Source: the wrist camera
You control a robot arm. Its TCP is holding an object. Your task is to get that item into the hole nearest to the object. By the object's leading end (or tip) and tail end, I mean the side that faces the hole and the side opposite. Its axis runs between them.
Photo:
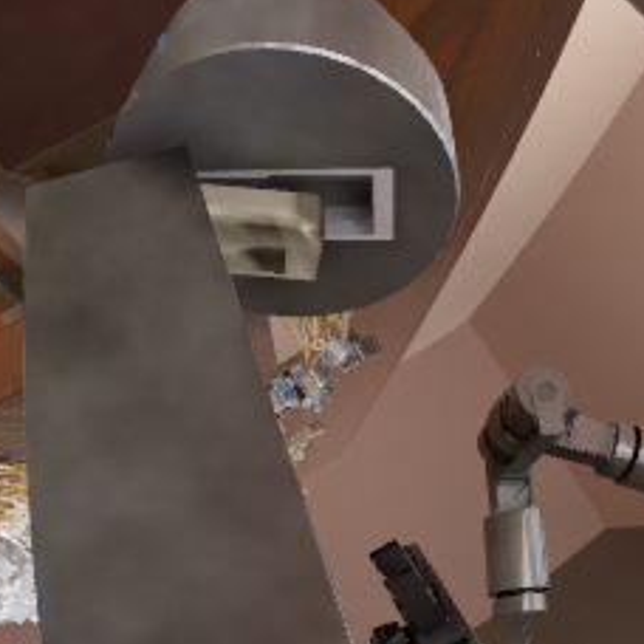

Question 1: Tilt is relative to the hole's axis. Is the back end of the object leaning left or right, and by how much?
Right, 4°

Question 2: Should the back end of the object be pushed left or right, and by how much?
Left, 4°

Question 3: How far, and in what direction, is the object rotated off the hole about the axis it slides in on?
11 degrees clockwise

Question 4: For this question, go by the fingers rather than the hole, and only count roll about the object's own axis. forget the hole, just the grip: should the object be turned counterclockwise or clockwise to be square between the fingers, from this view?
counterclockwise

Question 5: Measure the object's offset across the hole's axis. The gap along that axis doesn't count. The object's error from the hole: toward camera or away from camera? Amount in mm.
Away from camera, 2.1 mm.

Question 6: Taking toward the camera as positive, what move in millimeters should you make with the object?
2.1 mm

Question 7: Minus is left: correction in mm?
7.1 mm

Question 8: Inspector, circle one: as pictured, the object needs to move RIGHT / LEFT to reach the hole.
Right

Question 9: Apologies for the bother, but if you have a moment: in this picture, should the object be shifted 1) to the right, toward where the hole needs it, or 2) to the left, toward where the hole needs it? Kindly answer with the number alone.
1
